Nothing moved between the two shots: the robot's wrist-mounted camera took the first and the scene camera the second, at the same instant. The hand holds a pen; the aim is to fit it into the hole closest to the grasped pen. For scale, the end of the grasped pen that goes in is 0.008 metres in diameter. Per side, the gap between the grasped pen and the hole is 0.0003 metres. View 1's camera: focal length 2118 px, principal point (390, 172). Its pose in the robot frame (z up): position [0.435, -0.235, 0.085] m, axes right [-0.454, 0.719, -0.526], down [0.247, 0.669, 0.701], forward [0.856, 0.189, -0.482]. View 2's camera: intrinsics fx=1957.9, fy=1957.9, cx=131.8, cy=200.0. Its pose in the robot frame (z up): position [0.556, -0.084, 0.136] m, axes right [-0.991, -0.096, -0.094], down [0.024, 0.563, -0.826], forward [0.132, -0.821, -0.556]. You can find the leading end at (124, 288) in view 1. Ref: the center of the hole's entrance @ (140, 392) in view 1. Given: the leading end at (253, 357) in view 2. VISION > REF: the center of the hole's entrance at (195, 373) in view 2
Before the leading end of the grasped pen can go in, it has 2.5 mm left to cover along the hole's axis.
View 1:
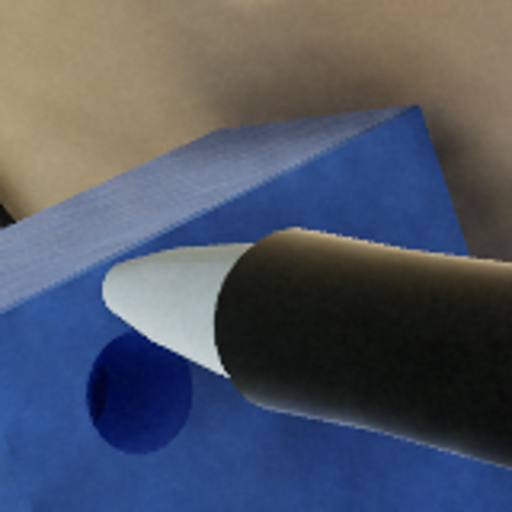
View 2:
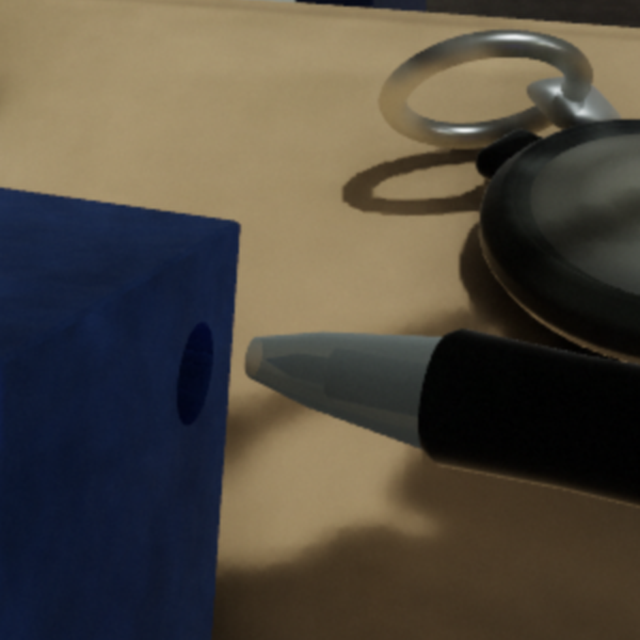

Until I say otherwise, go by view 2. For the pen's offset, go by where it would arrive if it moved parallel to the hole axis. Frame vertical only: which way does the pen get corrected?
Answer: Toward the bottom

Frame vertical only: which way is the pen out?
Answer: Toward the top

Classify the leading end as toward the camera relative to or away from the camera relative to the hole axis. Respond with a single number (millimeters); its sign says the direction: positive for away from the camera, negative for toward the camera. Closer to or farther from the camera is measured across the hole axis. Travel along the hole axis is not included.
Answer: 7.5

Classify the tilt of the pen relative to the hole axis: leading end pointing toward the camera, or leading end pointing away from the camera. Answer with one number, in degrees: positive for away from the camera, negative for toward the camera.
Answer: 7.3

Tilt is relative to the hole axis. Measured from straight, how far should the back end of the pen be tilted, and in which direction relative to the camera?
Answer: 7.3°, away from the camera

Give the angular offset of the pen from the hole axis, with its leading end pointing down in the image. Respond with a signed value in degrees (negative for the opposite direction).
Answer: -1.7

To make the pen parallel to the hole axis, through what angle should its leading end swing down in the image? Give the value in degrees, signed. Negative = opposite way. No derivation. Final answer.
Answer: 1.7

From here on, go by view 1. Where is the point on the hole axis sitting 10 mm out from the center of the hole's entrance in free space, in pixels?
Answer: (222, 395)

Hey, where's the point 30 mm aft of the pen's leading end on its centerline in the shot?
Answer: (420, 345)

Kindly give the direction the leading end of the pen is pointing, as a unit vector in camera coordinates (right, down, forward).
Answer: [-0.66, -0.07, 0.75]

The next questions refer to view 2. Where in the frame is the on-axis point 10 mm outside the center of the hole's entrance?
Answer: (311, 393)

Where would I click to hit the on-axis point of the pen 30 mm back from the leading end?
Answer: (596, 425)

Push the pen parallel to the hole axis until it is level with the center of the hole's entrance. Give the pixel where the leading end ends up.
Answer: (225, 352)

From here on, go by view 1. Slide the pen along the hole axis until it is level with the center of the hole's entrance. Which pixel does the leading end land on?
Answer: (105, 288)

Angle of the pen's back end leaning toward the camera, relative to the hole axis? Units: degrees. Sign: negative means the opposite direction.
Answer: -2.6

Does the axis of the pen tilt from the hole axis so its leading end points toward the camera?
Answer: yes
